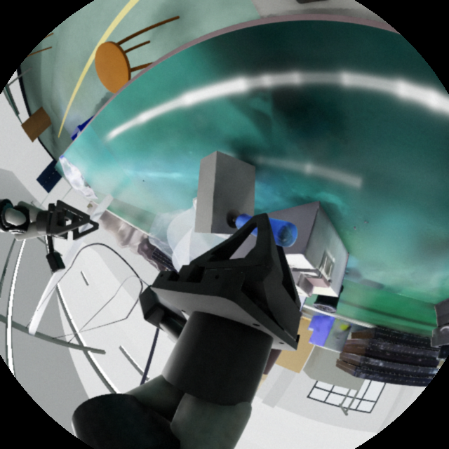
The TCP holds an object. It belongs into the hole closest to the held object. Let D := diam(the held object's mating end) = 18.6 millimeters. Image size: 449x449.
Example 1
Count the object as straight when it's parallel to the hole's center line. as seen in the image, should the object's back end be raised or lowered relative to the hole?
it should be raised.
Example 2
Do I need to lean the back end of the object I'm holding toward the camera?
No.
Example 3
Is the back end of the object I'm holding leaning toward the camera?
Yes.
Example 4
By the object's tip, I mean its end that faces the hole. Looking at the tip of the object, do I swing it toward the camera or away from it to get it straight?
Toward
